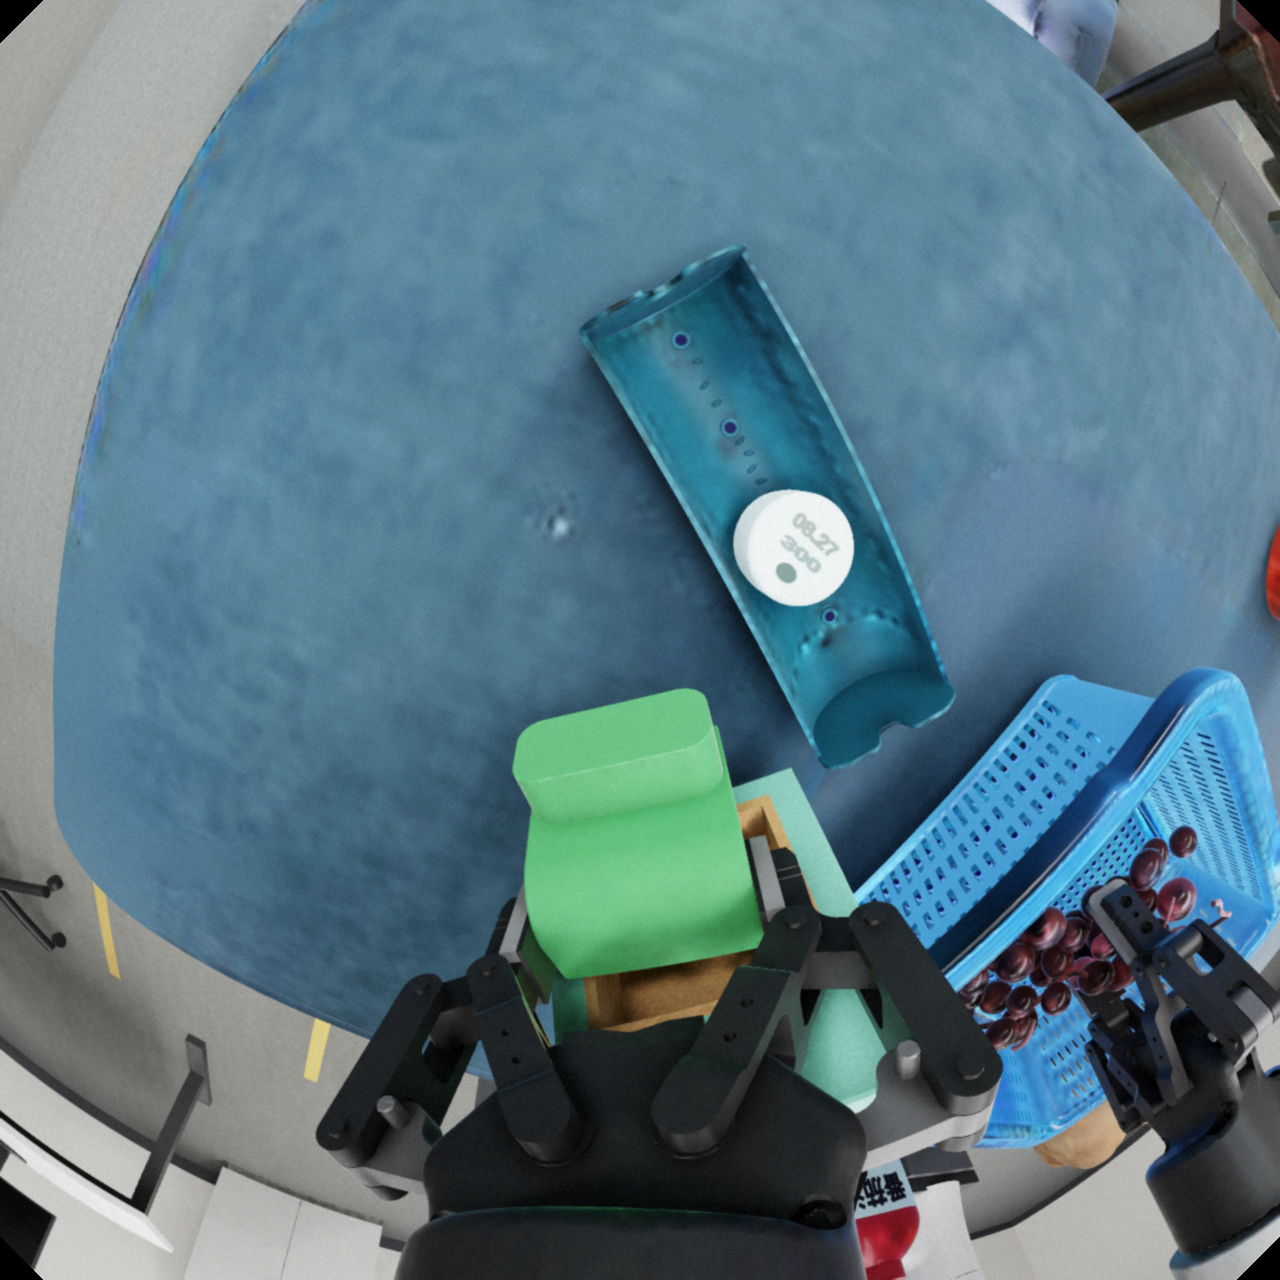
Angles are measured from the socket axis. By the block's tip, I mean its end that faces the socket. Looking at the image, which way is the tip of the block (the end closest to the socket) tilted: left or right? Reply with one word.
left

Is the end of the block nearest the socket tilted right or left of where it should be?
left

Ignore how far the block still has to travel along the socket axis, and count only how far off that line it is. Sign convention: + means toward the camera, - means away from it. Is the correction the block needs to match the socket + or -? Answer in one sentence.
The correction is +.

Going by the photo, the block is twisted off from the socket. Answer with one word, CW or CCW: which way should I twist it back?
CCW

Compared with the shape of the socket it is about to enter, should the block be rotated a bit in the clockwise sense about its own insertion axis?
No

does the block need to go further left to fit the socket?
no

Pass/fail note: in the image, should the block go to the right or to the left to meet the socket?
To the right

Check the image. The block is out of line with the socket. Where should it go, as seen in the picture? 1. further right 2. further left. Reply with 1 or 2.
1
